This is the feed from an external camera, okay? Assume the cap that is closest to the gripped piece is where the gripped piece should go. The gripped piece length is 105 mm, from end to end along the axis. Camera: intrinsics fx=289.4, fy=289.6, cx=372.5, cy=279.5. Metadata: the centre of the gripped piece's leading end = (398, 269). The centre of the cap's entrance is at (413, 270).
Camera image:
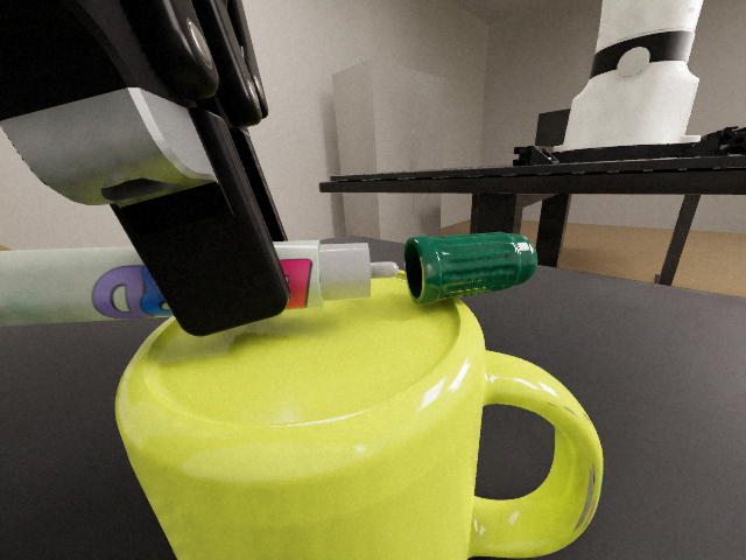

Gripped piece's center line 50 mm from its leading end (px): (183, 279)
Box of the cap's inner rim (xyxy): [405, 243, 422, 298]
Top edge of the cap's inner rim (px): (410, 243)
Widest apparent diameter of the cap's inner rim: 55 px
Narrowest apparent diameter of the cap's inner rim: 16 px
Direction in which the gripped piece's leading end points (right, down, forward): [0.99, -0.05, 0.10]
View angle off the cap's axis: 74 degrees
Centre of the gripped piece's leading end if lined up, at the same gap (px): (393, 273)
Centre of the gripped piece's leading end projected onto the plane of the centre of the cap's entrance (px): (419, 267)
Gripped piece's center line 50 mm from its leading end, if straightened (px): (179, 294)
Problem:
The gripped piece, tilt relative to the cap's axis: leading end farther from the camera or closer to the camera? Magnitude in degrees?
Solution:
Closer, 2 degrees
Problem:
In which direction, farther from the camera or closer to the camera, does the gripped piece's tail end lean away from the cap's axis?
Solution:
Farther
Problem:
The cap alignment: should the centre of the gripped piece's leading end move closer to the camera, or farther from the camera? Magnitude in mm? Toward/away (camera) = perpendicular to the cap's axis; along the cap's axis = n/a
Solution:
Farther, 6.1 mm
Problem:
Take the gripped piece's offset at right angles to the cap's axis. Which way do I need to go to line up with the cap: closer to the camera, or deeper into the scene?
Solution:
Deeper into the scene.
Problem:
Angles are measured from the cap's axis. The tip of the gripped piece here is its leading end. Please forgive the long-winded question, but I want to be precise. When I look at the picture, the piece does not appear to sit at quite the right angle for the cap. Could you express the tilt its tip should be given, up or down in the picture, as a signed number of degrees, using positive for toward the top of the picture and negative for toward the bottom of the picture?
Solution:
+4°
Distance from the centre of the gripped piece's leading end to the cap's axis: 6.1 mm
